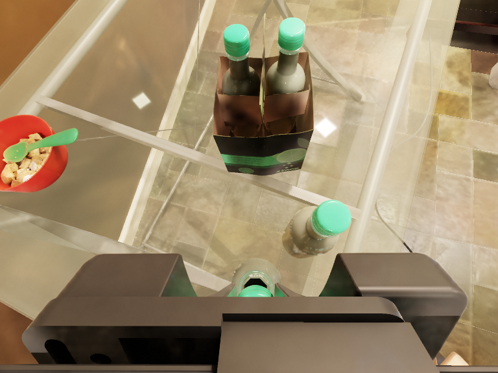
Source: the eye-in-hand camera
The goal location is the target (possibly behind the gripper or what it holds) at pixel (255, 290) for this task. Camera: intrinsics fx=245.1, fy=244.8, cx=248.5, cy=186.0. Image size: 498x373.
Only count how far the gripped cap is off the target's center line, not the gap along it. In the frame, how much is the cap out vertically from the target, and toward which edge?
8.2 mm, toward the bottom edge

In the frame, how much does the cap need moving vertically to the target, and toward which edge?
8.2 mm, toward the top edge

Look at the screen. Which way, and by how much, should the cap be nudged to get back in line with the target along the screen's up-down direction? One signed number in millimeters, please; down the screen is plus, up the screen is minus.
-8.2 mm
